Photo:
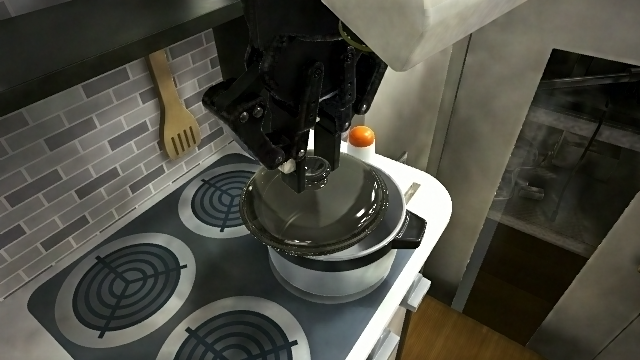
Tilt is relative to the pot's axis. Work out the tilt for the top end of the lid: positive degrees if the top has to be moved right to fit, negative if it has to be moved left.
+1.9°
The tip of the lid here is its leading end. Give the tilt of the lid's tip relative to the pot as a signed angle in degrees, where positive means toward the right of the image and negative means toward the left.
+1.9°
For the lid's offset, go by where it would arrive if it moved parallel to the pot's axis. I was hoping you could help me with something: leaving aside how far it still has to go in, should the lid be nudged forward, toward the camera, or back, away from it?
back
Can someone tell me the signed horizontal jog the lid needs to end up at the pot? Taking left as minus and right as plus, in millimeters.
+15.0 mm
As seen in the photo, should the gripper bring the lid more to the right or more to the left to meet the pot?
It should bring it more to the right.
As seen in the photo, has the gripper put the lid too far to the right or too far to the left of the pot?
It has put it too far to the left.
